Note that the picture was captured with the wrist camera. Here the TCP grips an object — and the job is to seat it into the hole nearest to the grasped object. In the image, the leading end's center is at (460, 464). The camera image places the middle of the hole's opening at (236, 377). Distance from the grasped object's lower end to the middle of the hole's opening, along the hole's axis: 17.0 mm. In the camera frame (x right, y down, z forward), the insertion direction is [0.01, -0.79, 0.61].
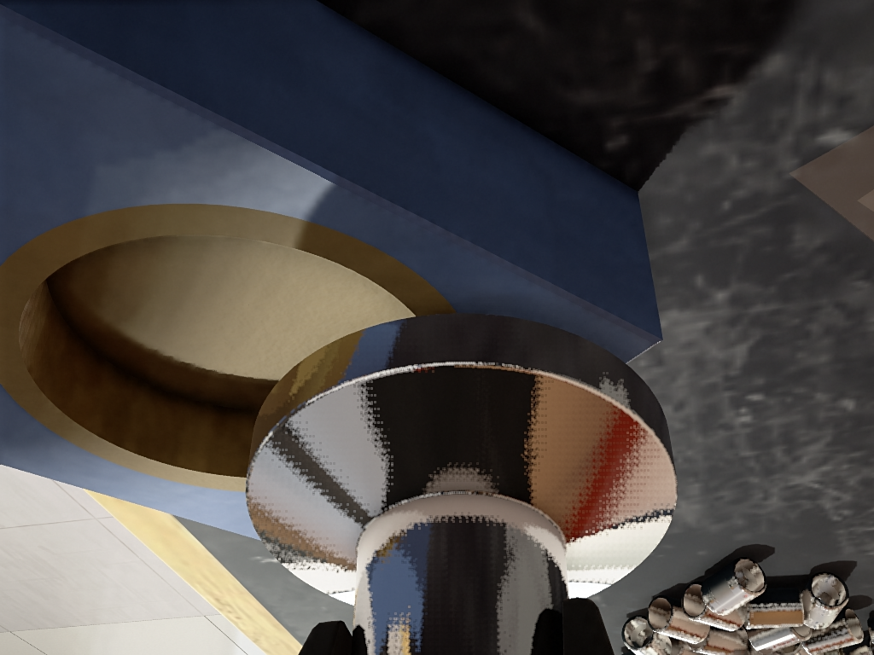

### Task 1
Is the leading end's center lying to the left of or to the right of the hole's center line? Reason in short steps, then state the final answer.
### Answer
Leading end at (460, 464), hole at (236, 377)
Gap along the axis ≈ 17.0 mm
Pushed straight in, it lands at (459, 363)
Its miss has a component of 220.7 px to the right
Scale that way ≈ 6.71 px/mm
Offset = 220.7 / 6.71 = 32.9 mm
So: Right
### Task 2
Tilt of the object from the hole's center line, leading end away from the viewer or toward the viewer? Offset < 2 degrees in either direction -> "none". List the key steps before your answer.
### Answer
Leading end at (460, 464)
20 mm back along its center line: (461, 594)
If it were straight, that would be at (461, 605)
The difference has a component of 9.9 px toward the viewer
At about 3.34 px/mm, that's 9.9 / 3.34 = 3.0 mm
Its tail end leans asin(3.0 / 20) = 9° that way, so its leading end points away from the viewer
So: Away
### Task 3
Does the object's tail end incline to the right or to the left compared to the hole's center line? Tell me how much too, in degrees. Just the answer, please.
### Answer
Left, 1 degree
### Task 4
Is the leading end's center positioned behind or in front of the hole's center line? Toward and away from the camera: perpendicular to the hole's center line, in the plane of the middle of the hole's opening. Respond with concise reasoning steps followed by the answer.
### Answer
Leading end at (460, 464), hole at (236, 377)
Gap along the axis ≈ 17.0 mm
Pushed straight in, it lands at (459, 363)
Its miss has a component of 30.8 px toward the viewer
Scale that way ≈ 3.85 px/mm
Offset = 30.8 / 3.85 = 8.0 mm
So: In front
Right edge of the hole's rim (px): (441, 392)
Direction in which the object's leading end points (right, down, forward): [0.01, -0.69, 0.73]
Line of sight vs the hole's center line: 56 degrees
